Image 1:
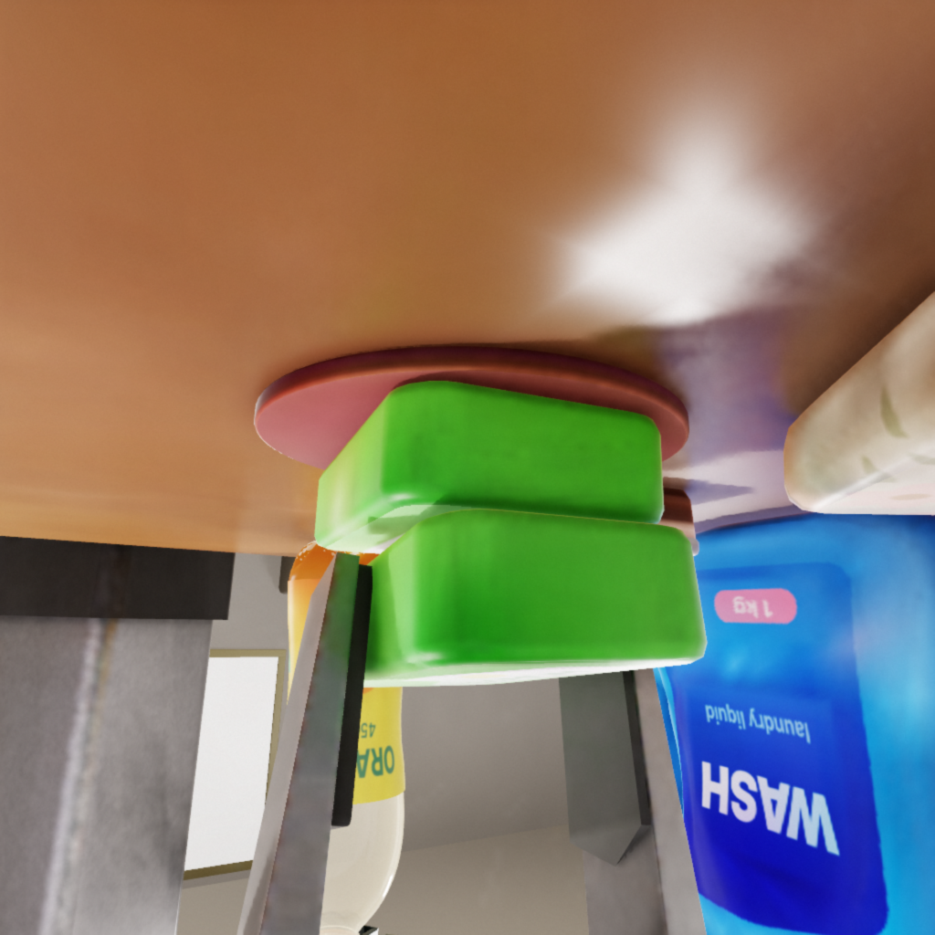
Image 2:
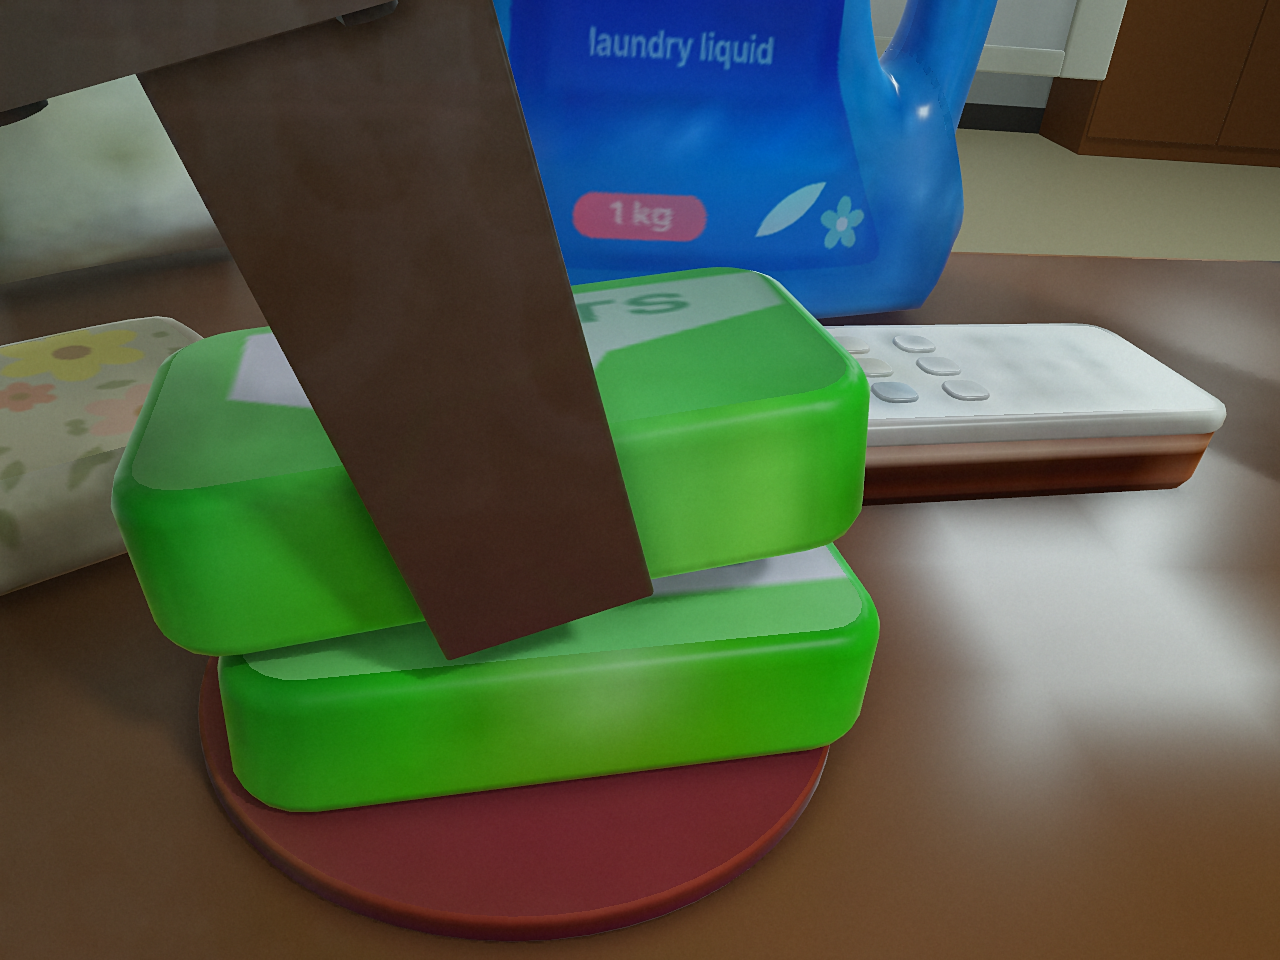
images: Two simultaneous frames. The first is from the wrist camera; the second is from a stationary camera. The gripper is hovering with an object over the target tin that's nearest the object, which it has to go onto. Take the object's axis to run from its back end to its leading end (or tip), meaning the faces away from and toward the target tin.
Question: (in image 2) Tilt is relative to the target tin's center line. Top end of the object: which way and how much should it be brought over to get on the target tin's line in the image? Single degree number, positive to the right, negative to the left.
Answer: 8°

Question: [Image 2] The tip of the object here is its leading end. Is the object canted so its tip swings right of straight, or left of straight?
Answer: Right

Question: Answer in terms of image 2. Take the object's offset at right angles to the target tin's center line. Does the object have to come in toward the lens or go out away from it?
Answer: in

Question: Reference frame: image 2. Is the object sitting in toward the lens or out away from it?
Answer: out

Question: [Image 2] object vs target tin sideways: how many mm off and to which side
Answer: 5.4 mm, left

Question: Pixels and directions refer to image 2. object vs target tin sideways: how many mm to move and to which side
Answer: 5.4 mm, right
